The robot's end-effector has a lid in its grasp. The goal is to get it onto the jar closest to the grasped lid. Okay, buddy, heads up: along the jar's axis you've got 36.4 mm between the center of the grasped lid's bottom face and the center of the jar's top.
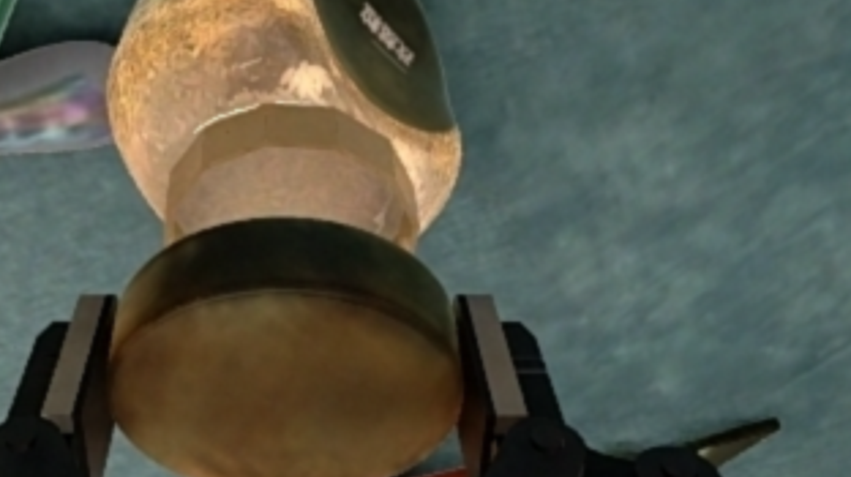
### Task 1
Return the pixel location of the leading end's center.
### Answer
[284, 332]
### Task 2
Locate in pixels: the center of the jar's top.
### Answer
[290, 243]
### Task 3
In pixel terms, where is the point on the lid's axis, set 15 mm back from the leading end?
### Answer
[284, 396]
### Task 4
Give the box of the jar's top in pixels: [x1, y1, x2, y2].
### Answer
[163, 141, 418, 330]
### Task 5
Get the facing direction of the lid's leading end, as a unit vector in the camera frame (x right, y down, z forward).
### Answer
[0.02, -0.71, 0.71]
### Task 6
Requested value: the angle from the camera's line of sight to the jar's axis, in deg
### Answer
42 degrees
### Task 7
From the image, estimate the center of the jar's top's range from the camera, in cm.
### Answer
23.2 cm
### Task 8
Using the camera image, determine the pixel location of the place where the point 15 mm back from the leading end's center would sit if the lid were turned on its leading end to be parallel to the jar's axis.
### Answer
[284, 393]
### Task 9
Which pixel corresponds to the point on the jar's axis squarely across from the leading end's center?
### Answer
[291, 365]
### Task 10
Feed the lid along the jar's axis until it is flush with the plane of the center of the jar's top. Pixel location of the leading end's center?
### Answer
[284, 211]
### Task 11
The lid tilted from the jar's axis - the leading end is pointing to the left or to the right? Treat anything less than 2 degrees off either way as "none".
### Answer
none
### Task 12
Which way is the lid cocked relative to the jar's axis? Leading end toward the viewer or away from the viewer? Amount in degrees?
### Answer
toward, 4 degrees
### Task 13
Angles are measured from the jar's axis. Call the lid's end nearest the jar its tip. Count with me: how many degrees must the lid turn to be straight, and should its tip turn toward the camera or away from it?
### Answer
4 degrees, away from the camera.
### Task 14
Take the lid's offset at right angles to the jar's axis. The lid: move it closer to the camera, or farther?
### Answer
Farther
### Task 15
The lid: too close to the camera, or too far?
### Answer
Too close
